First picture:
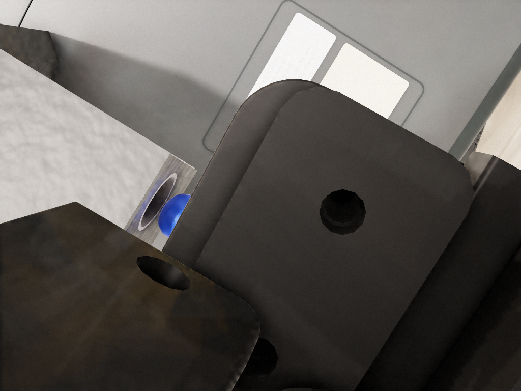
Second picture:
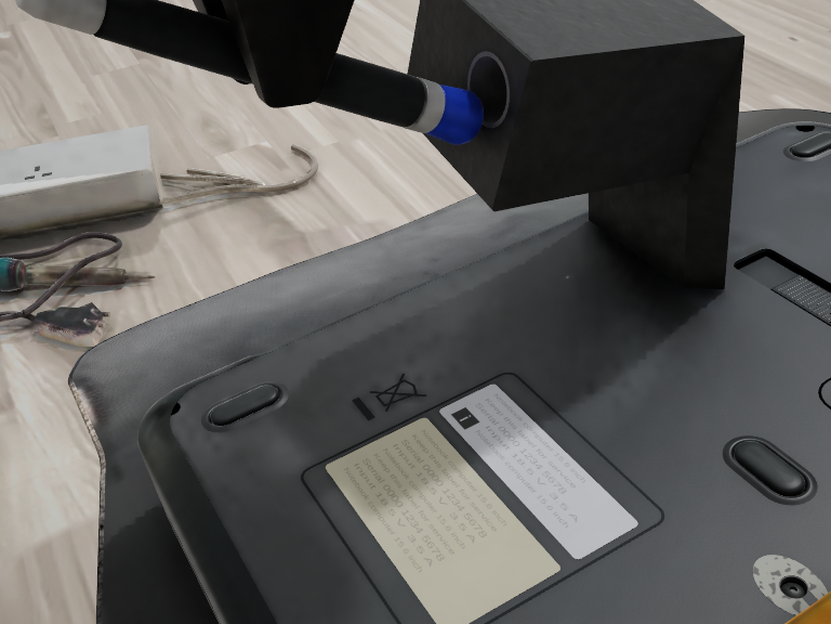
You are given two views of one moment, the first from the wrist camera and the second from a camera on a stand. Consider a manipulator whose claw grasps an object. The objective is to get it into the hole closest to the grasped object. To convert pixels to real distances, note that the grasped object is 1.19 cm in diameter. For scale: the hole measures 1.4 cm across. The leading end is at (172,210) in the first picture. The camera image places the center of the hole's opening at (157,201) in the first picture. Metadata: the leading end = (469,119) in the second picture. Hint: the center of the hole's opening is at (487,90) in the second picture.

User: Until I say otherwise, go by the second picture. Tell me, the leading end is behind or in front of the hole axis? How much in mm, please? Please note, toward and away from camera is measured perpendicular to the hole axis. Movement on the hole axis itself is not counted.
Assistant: behind, 5 mm
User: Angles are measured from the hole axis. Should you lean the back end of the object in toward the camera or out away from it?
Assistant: away
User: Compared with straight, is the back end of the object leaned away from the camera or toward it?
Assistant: Toward the camera
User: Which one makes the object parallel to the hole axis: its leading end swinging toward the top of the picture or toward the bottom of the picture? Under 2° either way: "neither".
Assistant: up
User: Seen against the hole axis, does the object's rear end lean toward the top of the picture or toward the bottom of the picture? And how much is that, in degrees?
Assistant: up, 18.6°
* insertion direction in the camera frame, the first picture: [-0.85, -0.52, 0.06]
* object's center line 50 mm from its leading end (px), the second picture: (270,61)
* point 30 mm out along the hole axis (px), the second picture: (363,106)
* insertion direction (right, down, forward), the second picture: [0.86, -0.21, 0.46]
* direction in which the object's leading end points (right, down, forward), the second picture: [0.77, 0.10, 0.63]
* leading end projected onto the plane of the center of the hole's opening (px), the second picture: (479,118)
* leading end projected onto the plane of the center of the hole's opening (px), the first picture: (163,204)
